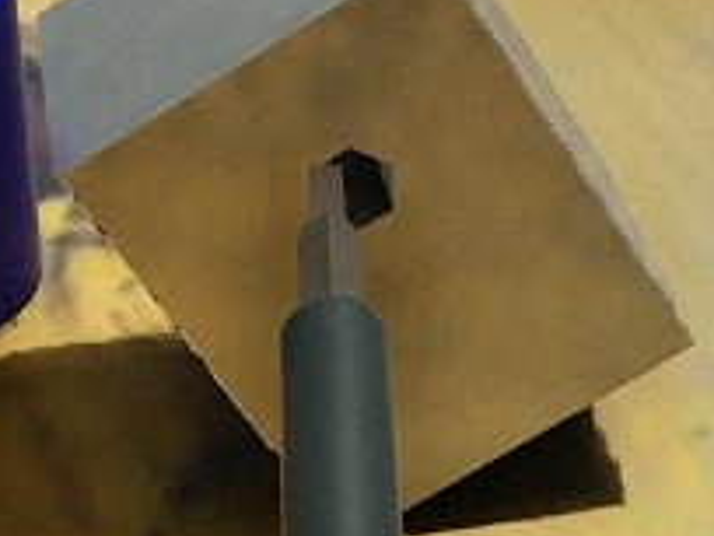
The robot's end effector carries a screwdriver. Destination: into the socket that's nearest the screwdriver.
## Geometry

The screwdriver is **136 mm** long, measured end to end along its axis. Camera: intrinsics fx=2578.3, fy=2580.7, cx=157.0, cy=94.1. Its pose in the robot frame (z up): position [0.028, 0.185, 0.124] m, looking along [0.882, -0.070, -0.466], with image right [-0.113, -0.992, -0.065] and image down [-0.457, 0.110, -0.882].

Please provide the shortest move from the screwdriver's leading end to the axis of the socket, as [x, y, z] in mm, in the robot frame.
[-0.1, -2.2, -3.4]

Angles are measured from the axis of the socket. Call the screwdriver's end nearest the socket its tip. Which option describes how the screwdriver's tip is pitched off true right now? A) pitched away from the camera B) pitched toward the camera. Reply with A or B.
B

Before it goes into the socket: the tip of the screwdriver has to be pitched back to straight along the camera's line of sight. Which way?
Away from the lens

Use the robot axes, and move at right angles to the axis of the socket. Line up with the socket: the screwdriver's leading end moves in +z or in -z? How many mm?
-z, 3.4 mm

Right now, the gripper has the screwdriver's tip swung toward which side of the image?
Right

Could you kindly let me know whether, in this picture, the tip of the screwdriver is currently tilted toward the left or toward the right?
The tip is tilted toward the right.

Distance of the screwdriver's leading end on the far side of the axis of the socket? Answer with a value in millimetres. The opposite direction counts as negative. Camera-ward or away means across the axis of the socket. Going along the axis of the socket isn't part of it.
-3.8

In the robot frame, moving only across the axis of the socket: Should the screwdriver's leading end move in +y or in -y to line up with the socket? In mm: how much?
-y, 2.2 mm

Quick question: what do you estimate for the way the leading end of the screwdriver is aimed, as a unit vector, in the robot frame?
[0.98, -0.14, 0.16]

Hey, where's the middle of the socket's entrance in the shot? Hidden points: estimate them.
[351, 190]

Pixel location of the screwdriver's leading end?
[324, 167]

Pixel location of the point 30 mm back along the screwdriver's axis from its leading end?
[338, 464]

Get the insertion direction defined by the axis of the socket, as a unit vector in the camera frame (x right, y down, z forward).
[-0.09, -0.46, 0.88]

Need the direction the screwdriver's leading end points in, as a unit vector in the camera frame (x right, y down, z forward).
[0.02, -0.60, 0.80]

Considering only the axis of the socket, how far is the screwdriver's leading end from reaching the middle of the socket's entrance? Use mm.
2.2 mm

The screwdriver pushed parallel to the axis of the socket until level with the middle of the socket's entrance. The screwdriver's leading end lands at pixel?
[320, 153]
